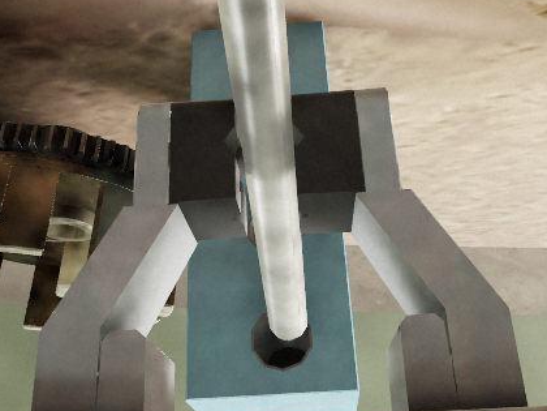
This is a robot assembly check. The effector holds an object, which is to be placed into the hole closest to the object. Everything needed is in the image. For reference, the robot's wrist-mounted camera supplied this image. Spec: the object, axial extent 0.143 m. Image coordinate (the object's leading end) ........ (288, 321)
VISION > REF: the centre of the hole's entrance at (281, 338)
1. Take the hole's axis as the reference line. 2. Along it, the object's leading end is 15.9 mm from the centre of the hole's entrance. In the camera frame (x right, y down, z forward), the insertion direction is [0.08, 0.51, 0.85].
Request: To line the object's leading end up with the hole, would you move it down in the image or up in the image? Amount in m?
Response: 0.0000 m
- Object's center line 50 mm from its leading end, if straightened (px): (272, 243)
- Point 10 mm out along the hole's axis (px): (278, 328)

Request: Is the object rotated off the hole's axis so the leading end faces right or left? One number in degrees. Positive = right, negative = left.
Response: 0
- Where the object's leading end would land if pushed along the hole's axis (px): (291, 338)

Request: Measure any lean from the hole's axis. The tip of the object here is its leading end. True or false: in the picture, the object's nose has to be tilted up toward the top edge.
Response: True

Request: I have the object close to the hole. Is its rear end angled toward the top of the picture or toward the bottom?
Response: Top
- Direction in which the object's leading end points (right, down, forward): [0.07, 0.66, 0.75]
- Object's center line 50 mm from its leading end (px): (274, 198)
